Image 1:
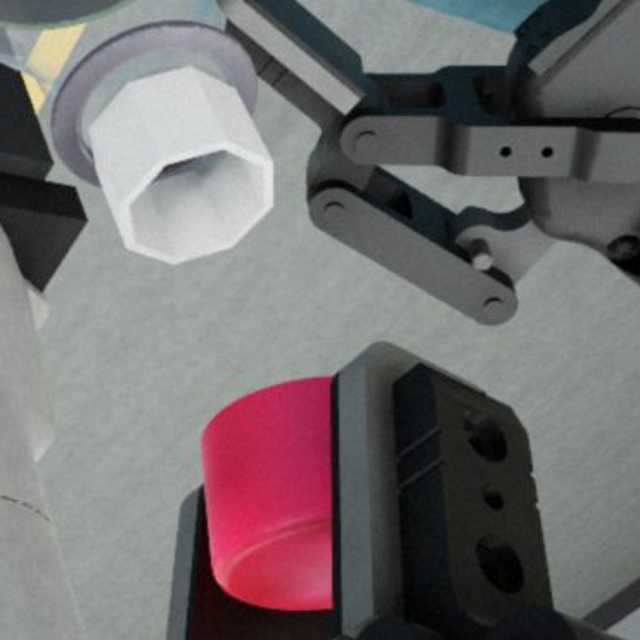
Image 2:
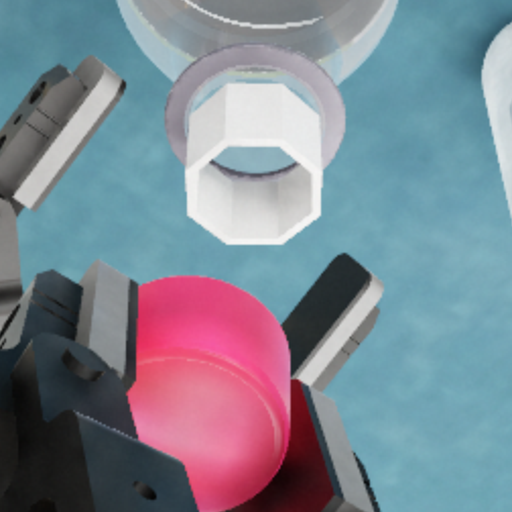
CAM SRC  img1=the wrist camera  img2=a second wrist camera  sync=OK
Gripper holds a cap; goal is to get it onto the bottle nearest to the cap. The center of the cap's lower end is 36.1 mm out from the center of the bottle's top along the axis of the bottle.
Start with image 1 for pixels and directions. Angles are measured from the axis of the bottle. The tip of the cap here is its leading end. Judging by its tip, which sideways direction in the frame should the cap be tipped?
Left

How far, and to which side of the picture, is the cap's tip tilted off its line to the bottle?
13.6° to the right

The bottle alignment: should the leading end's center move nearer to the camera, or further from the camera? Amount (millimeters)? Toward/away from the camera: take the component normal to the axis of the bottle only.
9.6 mm nearer

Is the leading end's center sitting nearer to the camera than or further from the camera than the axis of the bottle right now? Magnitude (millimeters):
9.6 mm further
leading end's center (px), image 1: (311, 435)
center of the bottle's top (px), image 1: (198, 206)
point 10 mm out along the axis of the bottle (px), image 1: (221, 256)
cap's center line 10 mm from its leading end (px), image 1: (322, 503)
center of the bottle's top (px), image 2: (253, 193)
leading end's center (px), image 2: (191, 362)
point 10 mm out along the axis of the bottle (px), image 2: (253, 232)
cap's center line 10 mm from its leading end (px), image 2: (186, 400)
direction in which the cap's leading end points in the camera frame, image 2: [0.02, -0.52, 0.85]
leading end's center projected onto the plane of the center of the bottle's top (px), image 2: (201, 208)
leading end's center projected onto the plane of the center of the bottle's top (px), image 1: (222, 240)

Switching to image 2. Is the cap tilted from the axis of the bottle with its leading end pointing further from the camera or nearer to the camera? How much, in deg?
13.6° further

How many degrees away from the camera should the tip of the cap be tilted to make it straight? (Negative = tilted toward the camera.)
-13.6°
